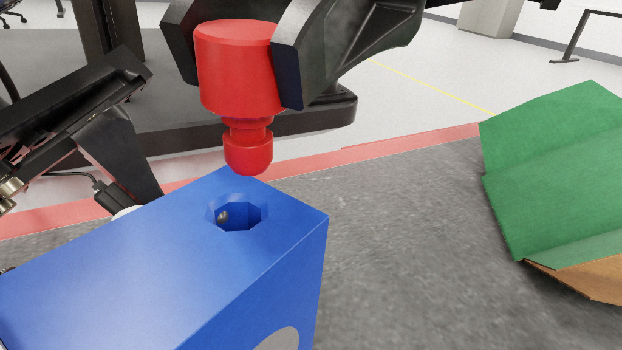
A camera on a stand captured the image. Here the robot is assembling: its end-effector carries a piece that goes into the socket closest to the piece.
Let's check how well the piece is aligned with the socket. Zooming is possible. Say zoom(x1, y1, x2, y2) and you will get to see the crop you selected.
zoom(90, 0, 440, 350)
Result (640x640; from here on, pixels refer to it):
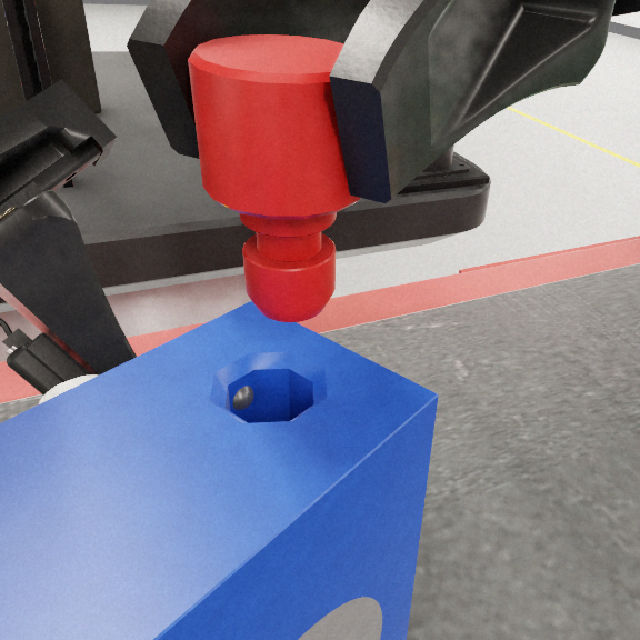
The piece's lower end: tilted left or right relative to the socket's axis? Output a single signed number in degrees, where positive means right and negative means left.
1
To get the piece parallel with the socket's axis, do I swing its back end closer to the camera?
No
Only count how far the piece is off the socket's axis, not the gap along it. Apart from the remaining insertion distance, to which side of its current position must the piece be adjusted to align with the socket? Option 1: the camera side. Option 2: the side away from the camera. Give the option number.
1
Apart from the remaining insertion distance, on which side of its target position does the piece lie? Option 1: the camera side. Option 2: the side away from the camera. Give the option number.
2
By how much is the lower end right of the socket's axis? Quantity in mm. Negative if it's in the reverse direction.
4.6
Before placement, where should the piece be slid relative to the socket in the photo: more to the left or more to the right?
It should be slid more to the left.
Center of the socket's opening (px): (269, 385)
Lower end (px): (291, 304)
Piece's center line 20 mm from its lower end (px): (288, 204)
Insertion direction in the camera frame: [-0.08, 0.84, 0.54]
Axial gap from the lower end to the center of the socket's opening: 17.7 mm
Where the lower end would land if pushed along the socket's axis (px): (293, 379)
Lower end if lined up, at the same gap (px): (266, 308)
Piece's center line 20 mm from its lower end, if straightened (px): (289, 203)
